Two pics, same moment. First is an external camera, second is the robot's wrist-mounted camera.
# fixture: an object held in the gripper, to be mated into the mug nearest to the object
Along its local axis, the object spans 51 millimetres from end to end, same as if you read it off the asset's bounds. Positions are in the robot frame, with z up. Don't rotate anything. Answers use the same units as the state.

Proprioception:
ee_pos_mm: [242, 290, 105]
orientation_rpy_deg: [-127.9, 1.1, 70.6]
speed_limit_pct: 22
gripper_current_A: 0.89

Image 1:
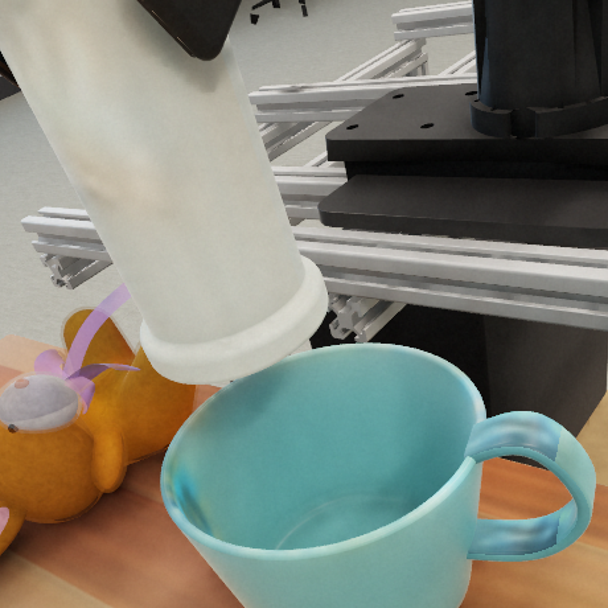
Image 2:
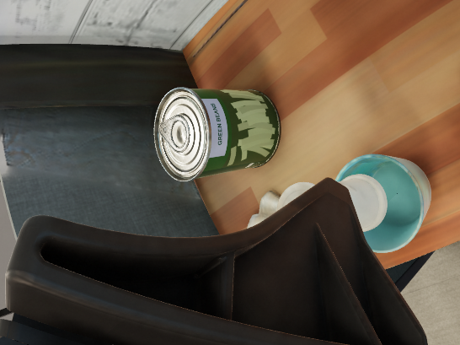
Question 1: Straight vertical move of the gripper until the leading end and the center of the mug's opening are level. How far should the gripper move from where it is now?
[0, 0, -23]
